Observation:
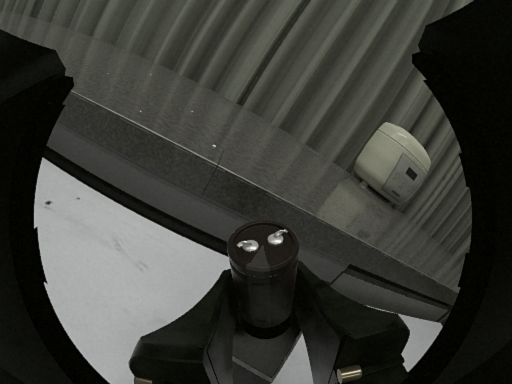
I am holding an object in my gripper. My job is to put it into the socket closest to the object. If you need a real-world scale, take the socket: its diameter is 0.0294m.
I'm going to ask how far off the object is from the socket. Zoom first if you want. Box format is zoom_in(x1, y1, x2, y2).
zoom_in(210, 220, 360, 370)
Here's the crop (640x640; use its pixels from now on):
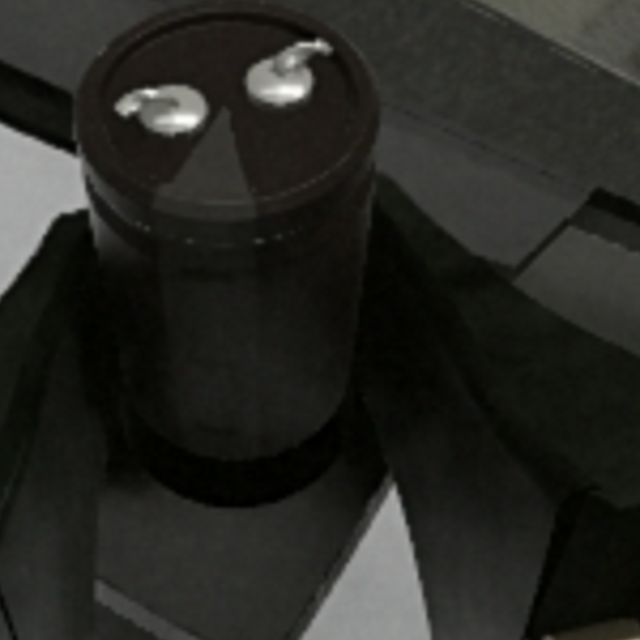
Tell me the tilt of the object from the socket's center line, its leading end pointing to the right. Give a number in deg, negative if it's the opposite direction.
-1
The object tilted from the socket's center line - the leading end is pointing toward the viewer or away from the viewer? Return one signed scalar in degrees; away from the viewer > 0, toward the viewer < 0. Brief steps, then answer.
Leading end at (237, 365)
50 mm back along its center line: (226, 87)
If it were straight, that would be at (222, 135)
The difference has a component of 50.3 px away from the viewer
At about 8.85 px/mm, that's 50.3 / 8.85 = 5.7 mm
Its back end leans asin(5.7 / 50) = 7° that way, so its leading end points toward the viewer
Answer: -7
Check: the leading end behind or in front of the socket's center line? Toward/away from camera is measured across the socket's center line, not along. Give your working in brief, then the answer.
Leading end at (237, 365), socket at (237, 400)
Gap along the axis ≈ 2.5 mm
Pushed straight in, it lands at (237, 372)
Its miss has a component of 27.9 px away from the viewer
Scale that way ≈ 7.01 px/mm
Offset = 27.9 / 7.01 = 4.0 mm
Answer: behind
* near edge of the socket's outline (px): (244, 508)
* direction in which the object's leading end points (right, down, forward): [0.05, 0.84, 0.53]
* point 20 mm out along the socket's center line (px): (232, 336)
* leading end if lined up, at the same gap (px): (236, 393)
